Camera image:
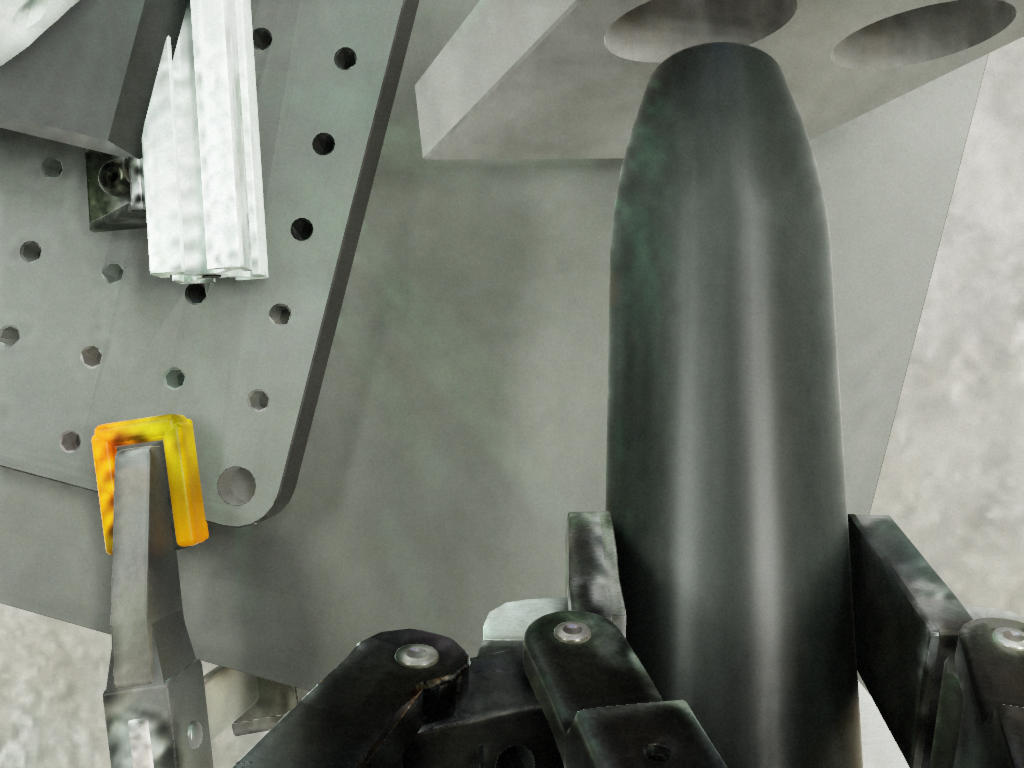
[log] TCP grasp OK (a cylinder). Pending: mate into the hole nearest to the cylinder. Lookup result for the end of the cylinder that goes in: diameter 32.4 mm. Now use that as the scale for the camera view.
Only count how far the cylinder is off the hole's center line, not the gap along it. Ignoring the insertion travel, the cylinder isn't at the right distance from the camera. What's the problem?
It's too far from the camera.
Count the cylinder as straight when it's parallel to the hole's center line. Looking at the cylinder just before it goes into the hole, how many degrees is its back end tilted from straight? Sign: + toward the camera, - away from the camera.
+16.4°
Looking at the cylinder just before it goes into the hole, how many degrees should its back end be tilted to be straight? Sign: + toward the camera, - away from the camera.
-16.4°
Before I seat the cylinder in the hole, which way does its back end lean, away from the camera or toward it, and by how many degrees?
Toward the camera, by 16.4 degrees.
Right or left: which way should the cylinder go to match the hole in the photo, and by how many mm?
Left, 1.6 mm
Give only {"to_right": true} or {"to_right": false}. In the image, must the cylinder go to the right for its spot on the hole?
{"to_right": false}
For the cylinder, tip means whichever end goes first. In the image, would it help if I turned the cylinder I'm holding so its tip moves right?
No
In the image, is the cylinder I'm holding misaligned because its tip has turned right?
Yes
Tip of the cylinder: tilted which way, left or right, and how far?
5.0° to the right
